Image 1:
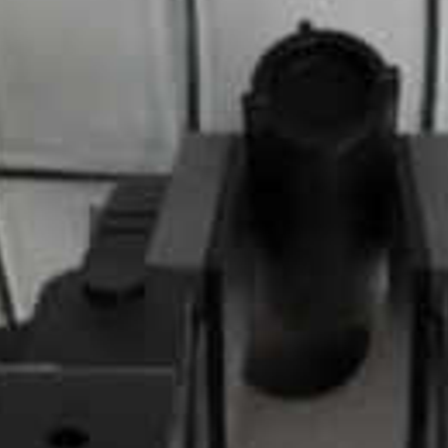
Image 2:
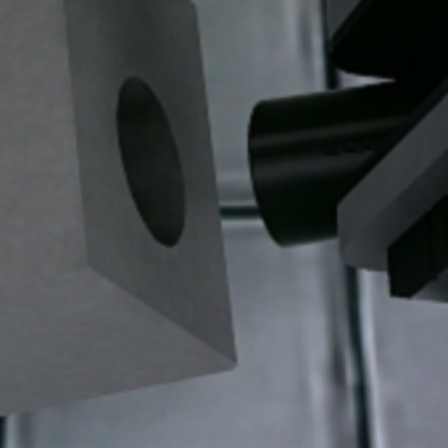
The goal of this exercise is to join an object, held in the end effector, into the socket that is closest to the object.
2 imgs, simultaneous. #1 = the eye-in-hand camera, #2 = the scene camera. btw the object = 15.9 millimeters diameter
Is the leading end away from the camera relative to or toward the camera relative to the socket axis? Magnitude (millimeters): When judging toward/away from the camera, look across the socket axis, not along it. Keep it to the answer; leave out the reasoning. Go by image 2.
Away, 0.1 mm
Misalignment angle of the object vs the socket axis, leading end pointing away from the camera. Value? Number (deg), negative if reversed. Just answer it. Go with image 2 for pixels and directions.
1
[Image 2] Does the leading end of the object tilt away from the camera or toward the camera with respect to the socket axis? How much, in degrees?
Away, 1°
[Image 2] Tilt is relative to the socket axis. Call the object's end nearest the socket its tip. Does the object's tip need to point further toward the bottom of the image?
Yes
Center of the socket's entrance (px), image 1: (297, 331)
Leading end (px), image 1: (320, 275)
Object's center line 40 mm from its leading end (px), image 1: (321, 95)
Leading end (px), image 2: (272, 174)
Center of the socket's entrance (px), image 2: (152, 161)
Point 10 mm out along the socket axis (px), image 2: (239, 140)
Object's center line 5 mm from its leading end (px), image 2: (317, 167)
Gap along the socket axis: 12.6 mm
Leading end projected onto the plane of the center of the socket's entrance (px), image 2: (161, 200)
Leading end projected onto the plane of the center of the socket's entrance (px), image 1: (327, 316)
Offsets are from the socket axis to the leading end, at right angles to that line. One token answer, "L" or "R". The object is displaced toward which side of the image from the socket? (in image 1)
R
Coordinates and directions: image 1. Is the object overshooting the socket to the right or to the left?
right
